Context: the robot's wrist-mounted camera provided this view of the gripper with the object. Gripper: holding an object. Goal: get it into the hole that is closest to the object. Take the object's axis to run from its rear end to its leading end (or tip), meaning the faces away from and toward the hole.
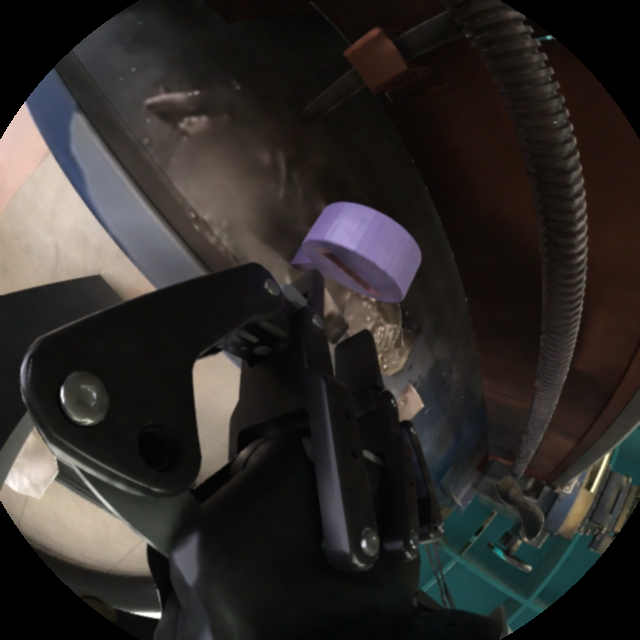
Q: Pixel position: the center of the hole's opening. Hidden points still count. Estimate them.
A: [351, 273]
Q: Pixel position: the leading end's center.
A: [333, 305]
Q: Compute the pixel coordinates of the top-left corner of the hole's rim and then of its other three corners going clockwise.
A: [321, 253], [331, 252], [378, 293], [367, 291]
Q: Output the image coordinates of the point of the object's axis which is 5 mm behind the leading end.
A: [327, 312]
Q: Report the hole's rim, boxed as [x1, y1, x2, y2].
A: [321, 252, 378, 293]
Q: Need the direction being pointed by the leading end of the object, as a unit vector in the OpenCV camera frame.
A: [0.64, -0.75, 0.14]
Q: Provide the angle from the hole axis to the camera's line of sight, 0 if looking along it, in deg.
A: 73°
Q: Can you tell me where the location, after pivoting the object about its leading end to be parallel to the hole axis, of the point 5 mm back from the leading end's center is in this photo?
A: [328, 313]
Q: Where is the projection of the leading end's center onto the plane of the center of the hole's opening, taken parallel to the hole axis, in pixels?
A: [353, 269]
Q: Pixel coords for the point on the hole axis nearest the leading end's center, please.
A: [332, 307]
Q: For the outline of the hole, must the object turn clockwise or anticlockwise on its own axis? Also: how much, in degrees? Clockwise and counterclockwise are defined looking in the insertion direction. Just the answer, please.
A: anticlockwise, 21°
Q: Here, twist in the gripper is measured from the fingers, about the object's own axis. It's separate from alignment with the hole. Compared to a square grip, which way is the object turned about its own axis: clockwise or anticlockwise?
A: clockwise
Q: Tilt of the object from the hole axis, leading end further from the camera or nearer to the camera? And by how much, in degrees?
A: further, 4°
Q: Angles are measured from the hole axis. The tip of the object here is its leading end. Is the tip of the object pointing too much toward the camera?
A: No
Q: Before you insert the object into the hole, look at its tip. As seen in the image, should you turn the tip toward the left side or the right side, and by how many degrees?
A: The left side, 11 degrees
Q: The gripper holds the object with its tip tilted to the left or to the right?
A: The tip is tilted to the right.
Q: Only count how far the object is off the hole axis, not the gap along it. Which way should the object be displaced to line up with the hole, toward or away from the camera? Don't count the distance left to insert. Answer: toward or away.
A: away
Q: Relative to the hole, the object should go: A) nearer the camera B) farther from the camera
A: B
